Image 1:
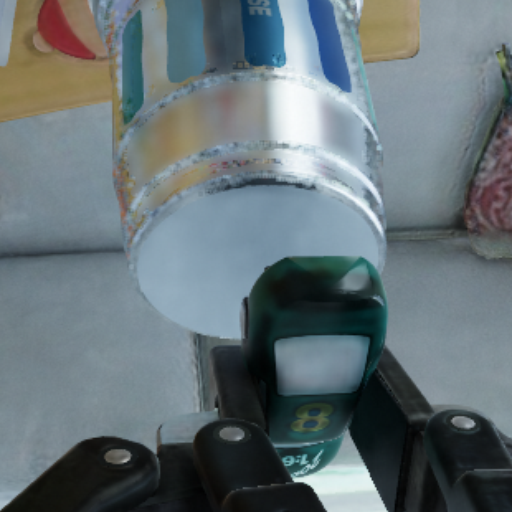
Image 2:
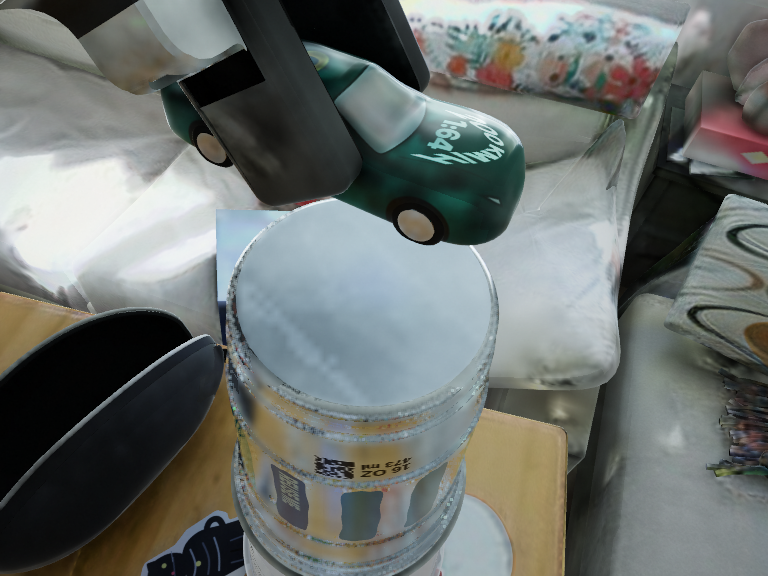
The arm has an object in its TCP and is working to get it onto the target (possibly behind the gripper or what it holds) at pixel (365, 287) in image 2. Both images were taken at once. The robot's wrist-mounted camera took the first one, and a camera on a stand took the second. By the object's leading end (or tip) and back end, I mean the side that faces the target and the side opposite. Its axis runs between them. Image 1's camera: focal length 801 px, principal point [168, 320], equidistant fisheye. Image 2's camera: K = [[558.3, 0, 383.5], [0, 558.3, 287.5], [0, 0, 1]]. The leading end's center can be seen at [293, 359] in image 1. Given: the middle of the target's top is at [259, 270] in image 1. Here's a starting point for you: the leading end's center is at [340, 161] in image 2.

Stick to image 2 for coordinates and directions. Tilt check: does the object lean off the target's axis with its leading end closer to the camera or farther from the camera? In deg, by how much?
2 degrees closer
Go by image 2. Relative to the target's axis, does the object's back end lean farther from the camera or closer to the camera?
farther
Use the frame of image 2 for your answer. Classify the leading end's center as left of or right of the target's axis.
left
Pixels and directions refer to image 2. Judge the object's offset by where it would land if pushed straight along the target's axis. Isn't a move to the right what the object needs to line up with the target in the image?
Yes
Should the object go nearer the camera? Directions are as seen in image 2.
Yes
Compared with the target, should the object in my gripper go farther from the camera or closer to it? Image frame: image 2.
It should go closer to the camera.
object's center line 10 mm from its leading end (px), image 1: [299, 399]
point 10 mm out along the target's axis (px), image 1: [262, 302]
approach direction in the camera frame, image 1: [-0.01, -0.82, 0.58]
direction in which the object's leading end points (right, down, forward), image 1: [-0.04, -0.80, 0.59]
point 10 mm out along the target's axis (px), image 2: [367, 261]
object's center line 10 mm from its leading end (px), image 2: [340, 118]
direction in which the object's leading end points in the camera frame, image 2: [-0.06, 0.62, 0.78]
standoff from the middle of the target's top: 32 mm
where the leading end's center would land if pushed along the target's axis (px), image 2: [338, 262]
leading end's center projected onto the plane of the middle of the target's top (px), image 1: [279, 246]
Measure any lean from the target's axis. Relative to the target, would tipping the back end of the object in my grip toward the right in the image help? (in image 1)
No
